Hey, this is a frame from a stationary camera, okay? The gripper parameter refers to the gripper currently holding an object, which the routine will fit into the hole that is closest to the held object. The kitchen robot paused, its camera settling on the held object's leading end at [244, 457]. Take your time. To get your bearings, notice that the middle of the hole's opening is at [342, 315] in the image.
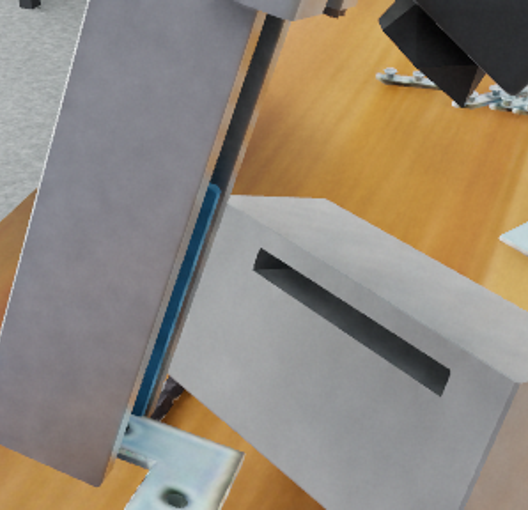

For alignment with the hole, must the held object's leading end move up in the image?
Yes
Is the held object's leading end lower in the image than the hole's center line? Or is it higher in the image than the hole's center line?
Lower
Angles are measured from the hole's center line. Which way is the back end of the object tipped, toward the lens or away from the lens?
Away from the lens
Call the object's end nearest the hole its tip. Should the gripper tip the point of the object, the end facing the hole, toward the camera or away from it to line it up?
Away from it
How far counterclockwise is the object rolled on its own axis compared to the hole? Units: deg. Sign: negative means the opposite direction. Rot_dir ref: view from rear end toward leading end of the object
1
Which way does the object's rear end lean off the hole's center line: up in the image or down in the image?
Up
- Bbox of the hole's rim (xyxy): [252, 246, 452, 397]
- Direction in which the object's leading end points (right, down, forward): [0.83, 0.04, 0.56]
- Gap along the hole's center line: 31.2 mm
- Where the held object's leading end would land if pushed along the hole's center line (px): [355, 431]
